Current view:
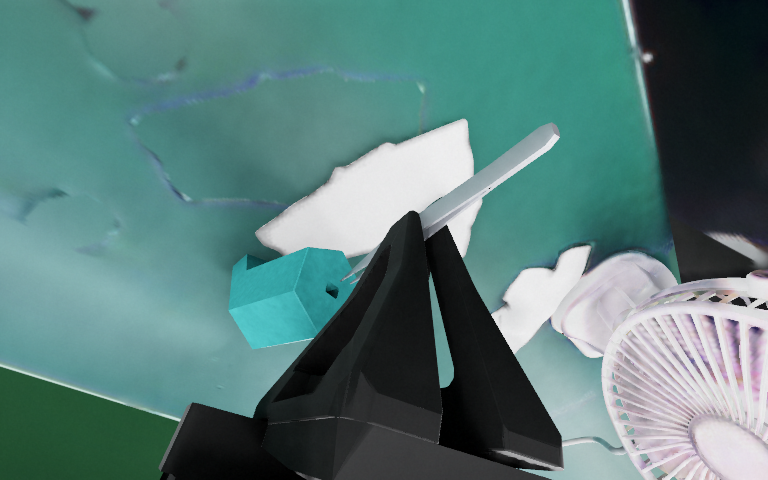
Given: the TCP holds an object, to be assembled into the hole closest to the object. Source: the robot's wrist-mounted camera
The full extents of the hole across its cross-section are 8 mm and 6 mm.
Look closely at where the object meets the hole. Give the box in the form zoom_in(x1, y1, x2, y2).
zoom_in(310, 260, 410, 360)
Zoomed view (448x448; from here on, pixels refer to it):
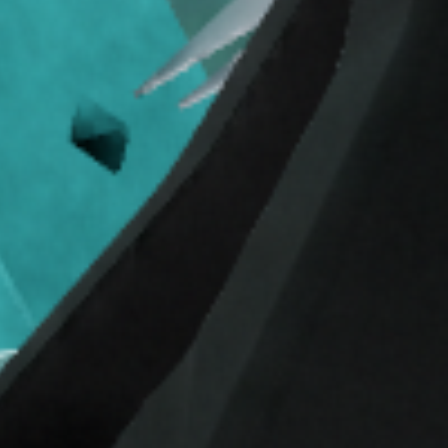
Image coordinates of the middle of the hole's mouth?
(100, 134)
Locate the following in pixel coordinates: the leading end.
(158, 100)
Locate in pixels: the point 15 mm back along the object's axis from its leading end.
(225, 52)
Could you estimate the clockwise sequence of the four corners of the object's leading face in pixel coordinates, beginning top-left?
(133, 90), (184, 104), (183, 111), (132, 97)
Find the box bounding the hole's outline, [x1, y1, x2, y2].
[67, 91, 131, 177]
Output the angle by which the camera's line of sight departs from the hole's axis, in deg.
48 degrees
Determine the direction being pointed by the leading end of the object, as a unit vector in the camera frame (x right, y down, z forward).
[-0.53, 0.41, 0.74]
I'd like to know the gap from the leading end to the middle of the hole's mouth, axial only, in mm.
2.9 mm
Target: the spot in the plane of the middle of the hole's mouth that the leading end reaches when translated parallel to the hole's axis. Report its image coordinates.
(138, 106)
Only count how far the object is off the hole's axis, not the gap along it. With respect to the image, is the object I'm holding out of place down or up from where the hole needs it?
up
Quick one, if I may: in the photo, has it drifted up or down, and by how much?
Up, 1.8 mm
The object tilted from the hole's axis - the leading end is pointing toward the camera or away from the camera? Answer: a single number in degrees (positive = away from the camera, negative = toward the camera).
+19
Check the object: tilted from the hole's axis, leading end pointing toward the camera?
No
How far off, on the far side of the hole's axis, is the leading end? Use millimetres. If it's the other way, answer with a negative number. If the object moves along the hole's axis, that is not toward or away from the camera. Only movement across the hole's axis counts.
+7.0
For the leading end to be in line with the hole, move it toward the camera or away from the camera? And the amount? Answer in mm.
Toward, 7.0 mm
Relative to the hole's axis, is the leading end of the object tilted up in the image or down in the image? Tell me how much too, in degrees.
Down, 11 degrees
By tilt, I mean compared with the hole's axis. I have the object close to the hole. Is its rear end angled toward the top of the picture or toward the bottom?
Top
